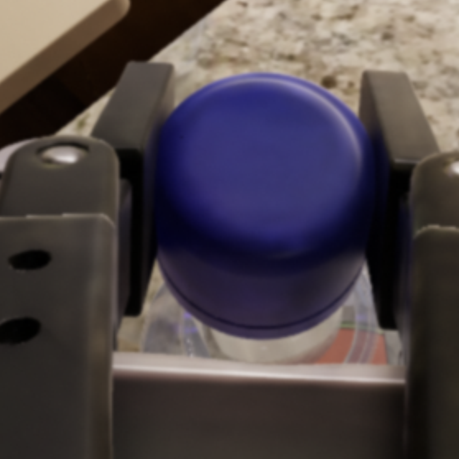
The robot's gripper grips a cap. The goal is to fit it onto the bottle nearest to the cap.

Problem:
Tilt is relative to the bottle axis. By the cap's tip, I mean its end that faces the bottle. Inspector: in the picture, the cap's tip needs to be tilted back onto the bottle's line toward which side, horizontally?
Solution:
Right
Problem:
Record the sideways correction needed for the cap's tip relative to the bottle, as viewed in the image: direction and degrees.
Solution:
Right, 9°
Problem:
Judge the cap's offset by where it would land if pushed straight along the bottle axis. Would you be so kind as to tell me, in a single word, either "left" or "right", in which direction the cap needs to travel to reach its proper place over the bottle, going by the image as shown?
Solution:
left
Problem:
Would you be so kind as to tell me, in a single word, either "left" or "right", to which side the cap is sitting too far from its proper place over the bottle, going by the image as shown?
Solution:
right
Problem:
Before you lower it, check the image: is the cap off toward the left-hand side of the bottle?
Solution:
No
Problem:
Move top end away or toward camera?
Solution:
away
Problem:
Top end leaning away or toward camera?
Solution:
toward
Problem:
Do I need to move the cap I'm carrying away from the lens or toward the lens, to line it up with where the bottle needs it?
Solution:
I need to move it toward the lens.
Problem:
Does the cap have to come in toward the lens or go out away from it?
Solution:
in
